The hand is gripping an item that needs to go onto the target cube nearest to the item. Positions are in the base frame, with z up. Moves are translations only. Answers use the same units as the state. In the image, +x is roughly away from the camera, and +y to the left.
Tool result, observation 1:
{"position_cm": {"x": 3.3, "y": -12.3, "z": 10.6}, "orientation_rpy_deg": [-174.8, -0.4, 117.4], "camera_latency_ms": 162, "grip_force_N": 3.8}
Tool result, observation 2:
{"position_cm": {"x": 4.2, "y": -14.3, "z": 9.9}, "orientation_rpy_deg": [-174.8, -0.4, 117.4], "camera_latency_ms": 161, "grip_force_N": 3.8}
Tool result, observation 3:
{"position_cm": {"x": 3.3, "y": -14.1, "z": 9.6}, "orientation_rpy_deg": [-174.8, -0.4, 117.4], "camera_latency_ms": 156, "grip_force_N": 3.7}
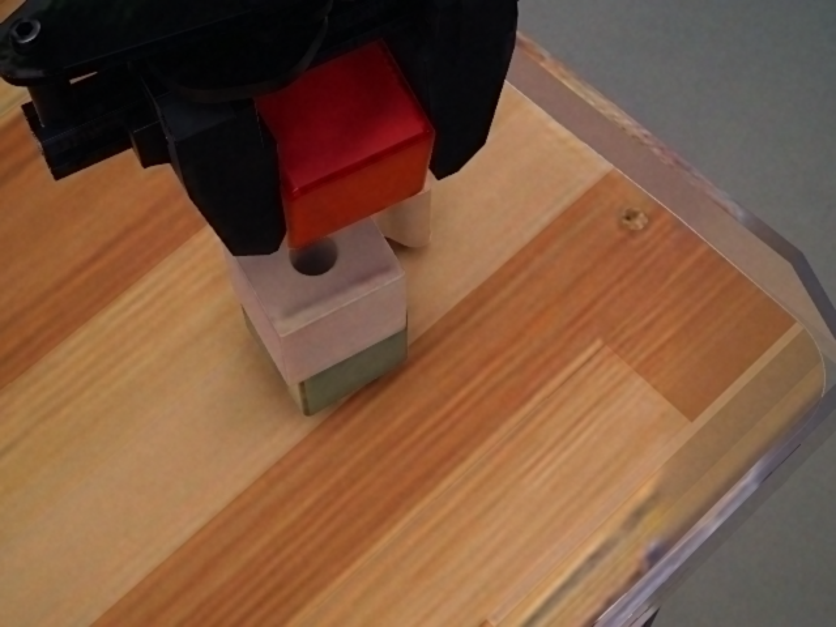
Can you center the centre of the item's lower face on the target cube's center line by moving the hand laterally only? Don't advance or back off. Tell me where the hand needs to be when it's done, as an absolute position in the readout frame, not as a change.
{"x": 3.0, "y": -13.7, "z": 9.6}
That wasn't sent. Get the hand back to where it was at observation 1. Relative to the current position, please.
{"x": 0.0, "y": 1.8, "z": 1.0}
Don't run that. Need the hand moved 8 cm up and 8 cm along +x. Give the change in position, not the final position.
{"x": 8.0, "y": 0.0, "z": 8.0}
